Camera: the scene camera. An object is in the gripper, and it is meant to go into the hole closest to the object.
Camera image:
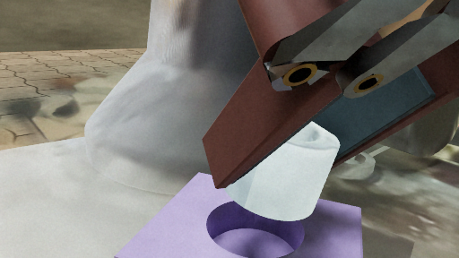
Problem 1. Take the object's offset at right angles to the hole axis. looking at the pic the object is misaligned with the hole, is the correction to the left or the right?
to the left
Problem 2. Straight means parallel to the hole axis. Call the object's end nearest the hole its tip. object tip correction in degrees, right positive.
11
